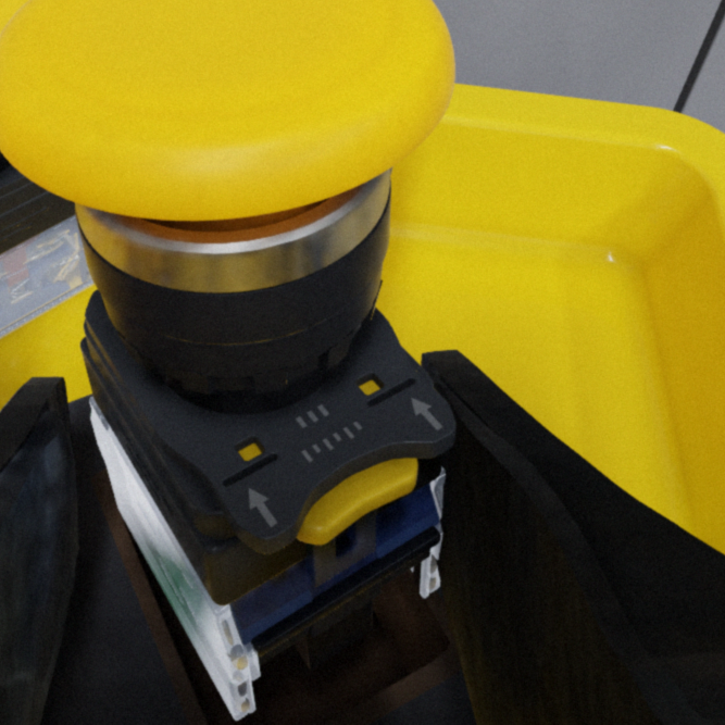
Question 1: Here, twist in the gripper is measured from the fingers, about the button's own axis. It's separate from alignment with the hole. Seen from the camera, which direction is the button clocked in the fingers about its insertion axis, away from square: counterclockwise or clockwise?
counterclockwise
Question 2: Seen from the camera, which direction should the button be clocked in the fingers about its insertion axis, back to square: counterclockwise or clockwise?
clockwise
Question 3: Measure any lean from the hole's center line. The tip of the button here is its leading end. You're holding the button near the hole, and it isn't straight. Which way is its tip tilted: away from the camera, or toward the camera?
toward
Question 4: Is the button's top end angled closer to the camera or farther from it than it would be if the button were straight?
It's angled farther from the camera.
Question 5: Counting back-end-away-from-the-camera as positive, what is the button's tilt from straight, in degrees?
6 degrees
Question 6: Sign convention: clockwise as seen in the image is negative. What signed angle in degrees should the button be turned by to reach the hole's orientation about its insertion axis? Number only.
-4
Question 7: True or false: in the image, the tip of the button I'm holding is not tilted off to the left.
True
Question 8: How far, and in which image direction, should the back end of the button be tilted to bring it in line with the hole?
7° to the right
